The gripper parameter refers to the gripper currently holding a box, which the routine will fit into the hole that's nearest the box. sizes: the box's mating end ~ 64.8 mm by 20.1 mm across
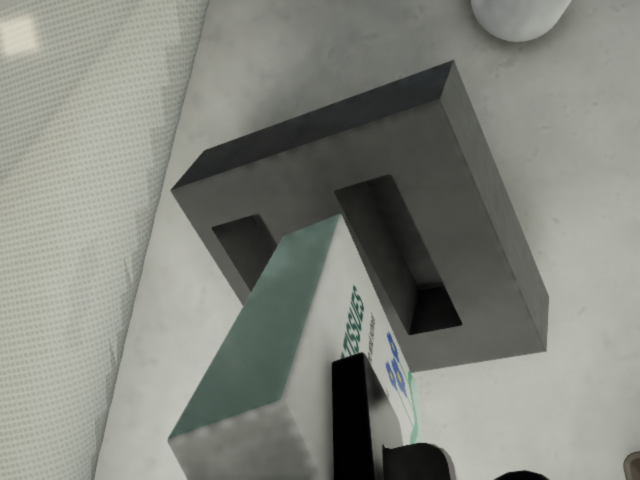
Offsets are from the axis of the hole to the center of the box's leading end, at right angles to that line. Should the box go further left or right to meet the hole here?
right
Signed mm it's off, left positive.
9 mm
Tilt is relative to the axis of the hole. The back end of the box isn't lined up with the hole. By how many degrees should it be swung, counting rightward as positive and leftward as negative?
-5°
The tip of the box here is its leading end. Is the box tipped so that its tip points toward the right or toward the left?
Its tip points toward the left.
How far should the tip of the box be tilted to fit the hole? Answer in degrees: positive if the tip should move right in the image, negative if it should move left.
+5°
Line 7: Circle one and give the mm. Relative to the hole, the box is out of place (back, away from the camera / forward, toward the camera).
Forward, toward the camera, 1 mm
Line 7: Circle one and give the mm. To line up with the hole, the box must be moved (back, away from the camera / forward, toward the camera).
Back, away from the camera, 1 mm
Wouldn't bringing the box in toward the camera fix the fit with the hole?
No
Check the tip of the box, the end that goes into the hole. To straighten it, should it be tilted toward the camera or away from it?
Toward the camera
